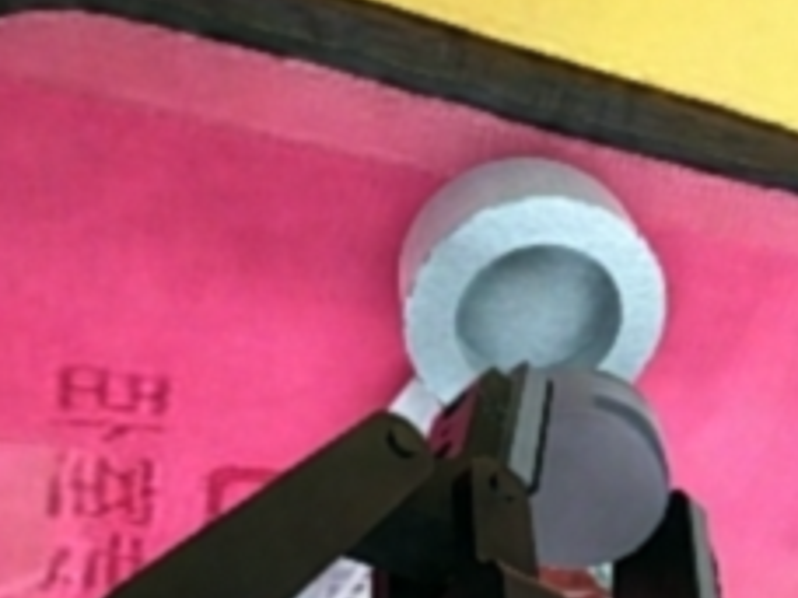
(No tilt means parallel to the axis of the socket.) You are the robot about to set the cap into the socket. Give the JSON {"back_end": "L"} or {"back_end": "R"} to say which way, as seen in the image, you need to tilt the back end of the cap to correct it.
{"back_end": "R"}

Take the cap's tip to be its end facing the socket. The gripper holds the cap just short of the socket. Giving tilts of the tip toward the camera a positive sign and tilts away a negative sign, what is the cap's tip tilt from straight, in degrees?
-9°

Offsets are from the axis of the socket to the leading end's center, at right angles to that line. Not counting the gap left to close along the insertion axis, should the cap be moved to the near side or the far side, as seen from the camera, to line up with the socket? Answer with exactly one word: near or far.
near
